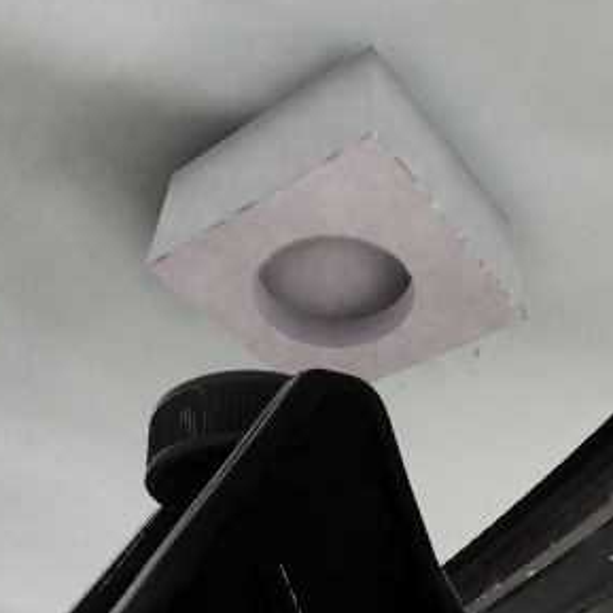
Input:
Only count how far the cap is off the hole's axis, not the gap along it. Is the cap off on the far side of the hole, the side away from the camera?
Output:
No
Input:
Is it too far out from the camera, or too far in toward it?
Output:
Too far in toward the camera, 11 mm.
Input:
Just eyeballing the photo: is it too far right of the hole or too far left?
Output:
It's too far left.
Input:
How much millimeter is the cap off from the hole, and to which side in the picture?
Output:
13 mm to the left
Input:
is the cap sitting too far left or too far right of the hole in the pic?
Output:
too far left
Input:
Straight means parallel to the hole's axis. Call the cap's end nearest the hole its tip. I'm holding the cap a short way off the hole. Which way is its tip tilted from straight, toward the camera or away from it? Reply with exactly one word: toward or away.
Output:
toward
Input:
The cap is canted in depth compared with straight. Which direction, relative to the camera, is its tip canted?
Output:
Toward the camera
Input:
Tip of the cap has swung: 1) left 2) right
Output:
1
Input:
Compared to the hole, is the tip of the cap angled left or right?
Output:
Left.
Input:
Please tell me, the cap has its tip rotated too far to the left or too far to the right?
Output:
Too far to the left.
